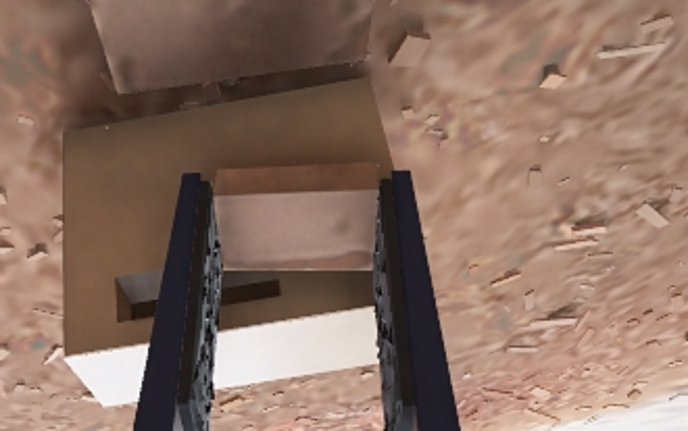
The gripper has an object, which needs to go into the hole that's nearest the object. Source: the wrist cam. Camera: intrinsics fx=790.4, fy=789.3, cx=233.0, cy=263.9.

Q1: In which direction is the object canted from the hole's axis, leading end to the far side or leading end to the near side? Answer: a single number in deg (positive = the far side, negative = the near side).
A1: -13
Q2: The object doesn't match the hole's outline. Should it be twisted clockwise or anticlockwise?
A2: anticlockwise
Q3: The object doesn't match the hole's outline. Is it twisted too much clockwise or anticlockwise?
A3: clockwise
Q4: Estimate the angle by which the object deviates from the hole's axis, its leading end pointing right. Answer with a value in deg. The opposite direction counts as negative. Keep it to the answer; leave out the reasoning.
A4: -3
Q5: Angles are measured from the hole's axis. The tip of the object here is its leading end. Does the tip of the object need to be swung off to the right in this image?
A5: Yes.
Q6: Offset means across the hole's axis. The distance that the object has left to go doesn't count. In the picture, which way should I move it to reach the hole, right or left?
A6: left
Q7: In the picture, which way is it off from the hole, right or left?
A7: right
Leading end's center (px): (297, 259)
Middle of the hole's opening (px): (196, 286)
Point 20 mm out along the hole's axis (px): (179, 241)
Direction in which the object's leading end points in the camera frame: [0.14, 0.67, 0.73]
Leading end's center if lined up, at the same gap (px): (191, 274)
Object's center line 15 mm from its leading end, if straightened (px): (292, 223)
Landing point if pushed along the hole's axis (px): (299, 271)
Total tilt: 13°
